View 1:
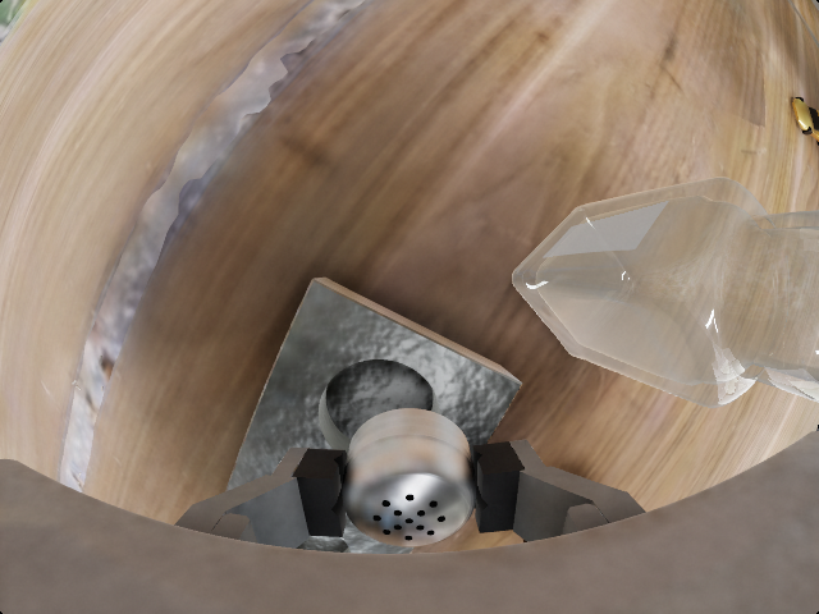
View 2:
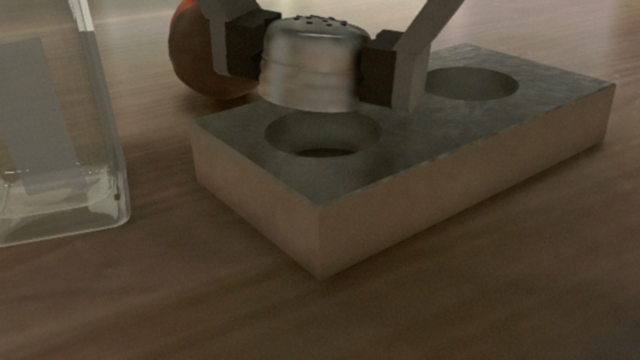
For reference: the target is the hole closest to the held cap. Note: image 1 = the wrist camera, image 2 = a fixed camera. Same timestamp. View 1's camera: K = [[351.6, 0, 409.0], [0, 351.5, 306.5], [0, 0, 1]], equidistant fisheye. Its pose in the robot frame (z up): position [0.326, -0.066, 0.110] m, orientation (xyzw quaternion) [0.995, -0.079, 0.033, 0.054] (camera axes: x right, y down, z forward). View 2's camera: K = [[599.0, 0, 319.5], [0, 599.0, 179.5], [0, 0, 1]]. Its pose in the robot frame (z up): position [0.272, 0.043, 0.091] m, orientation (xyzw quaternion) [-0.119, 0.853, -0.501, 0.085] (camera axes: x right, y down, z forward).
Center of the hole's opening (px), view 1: (379, 417)
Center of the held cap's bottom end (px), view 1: (409, 459)
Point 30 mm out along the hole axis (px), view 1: (378, 478)
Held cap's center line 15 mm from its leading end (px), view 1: (409, 497)
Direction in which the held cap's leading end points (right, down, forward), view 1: [0.00, -0.24, 0.97]
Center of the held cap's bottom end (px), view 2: (313, 95)
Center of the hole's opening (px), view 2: (323, 131)
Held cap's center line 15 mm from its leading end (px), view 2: (318, 44)
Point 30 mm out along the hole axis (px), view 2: (320, 25)
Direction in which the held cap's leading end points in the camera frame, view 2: [-0.10, 0.91, 0.39]
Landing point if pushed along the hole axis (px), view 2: (313, 114)
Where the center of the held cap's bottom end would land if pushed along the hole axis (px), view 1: (407, 448)
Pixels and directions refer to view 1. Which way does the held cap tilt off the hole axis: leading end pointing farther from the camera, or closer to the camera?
Closer
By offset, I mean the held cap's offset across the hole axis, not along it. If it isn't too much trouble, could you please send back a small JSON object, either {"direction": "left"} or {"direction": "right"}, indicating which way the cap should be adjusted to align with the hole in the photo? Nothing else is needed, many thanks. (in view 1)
{"direction": "left"}
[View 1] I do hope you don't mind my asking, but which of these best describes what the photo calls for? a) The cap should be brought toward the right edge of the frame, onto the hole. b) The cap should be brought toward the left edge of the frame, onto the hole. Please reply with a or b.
b
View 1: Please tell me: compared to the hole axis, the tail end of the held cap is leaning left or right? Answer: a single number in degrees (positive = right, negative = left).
-5
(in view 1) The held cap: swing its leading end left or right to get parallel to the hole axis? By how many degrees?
5° left
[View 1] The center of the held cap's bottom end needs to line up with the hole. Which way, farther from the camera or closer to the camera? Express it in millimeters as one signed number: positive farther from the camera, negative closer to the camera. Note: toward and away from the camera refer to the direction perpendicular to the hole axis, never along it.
-10
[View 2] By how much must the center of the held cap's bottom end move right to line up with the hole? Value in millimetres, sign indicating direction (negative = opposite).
3
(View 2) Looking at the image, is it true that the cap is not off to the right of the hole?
Yes
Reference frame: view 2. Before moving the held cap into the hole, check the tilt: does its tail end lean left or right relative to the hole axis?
Right
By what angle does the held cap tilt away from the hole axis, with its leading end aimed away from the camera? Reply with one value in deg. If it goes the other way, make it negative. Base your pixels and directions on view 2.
-6
